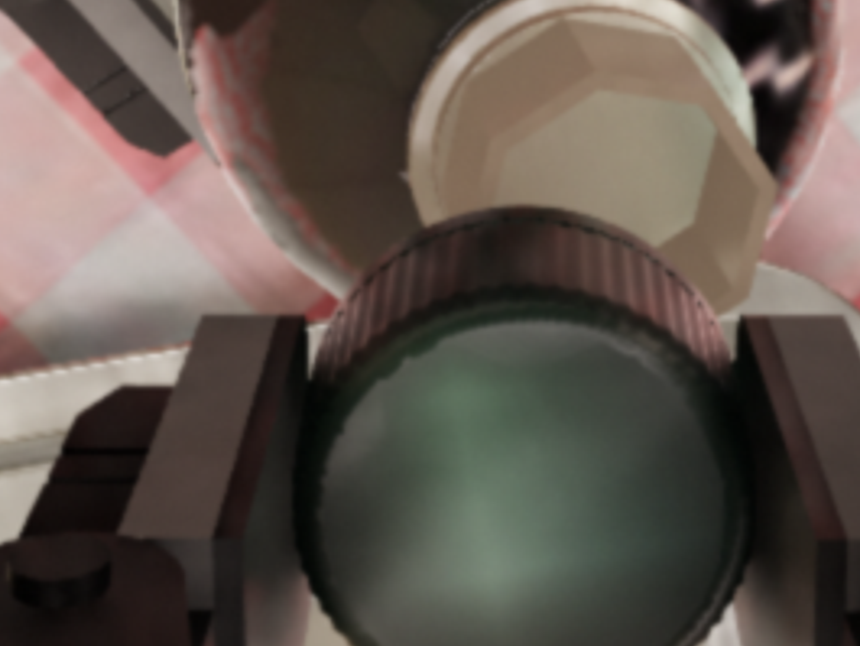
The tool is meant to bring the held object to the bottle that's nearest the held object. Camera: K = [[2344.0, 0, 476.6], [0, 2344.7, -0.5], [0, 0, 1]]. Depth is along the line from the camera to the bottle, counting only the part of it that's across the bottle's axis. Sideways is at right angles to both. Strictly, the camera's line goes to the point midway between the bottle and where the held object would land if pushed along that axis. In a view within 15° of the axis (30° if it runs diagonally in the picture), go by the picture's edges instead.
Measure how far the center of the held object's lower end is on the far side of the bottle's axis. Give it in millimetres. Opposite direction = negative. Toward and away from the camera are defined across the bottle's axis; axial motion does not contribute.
2.0
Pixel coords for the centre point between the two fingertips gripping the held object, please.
(522, 490)
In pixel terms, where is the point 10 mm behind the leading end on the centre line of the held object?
(524, 468)
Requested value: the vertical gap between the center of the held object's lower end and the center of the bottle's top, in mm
16.6 mm
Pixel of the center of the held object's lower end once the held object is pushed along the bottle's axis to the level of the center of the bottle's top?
(486, 308)
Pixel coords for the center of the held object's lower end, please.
(522, 408)
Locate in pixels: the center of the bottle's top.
(622, 222)
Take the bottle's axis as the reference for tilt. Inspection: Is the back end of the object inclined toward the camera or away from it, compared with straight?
The back end is inclined 8° toward the camera.
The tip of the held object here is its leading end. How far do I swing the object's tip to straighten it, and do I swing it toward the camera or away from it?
8°, toward the camera
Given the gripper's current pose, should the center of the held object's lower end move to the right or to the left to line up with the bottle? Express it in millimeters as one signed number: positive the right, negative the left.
12.0
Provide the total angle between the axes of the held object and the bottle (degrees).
10 deg
